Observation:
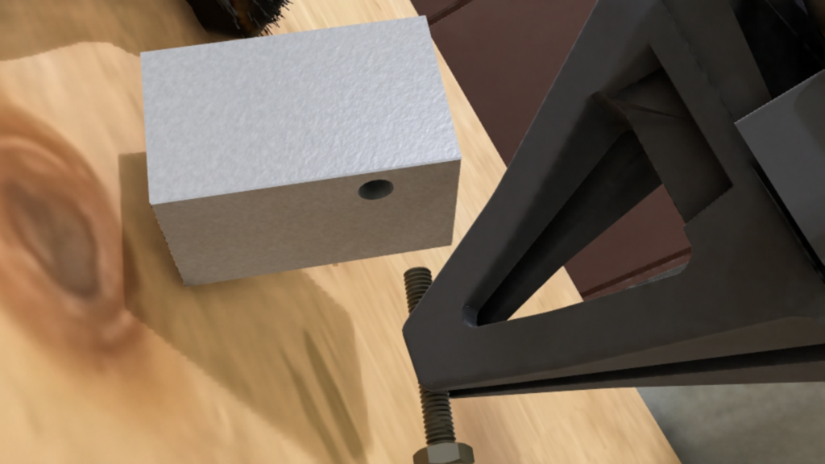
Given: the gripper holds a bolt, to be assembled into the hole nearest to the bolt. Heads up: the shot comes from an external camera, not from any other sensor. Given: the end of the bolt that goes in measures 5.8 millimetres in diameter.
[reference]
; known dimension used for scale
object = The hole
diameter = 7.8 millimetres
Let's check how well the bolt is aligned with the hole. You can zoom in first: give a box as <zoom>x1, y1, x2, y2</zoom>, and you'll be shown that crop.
<zoom>310, 160, 510, 360</zoom>
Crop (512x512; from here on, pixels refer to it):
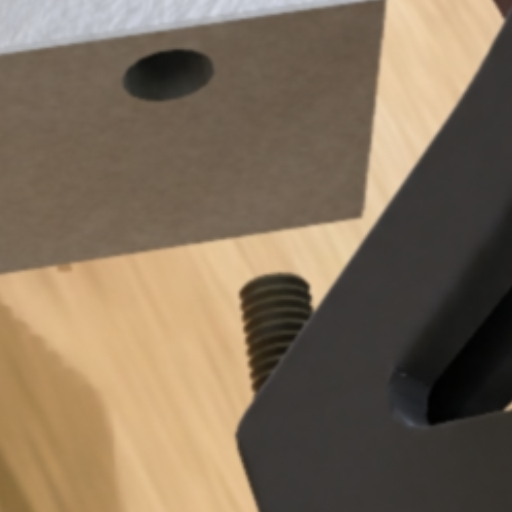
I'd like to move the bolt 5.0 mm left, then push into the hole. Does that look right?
No. Tilt the bolt's tail end 4° right and 3° towards the camera, pivoting on its leading end. Then make that move, and push it straight in.
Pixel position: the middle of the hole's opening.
[168, 75]
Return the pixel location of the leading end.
[273, 286]
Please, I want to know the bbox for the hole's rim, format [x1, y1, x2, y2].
[122, 49, 214, 100]
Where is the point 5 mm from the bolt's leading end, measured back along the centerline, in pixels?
[281, 343]
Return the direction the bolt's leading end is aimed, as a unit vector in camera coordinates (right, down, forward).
[-0.13, -0.89, 0.44]
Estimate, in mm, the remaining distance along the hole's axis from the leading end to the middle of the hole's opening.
21.4 mm
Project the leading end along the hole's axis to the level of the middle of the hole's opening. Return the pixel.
[226, 65]
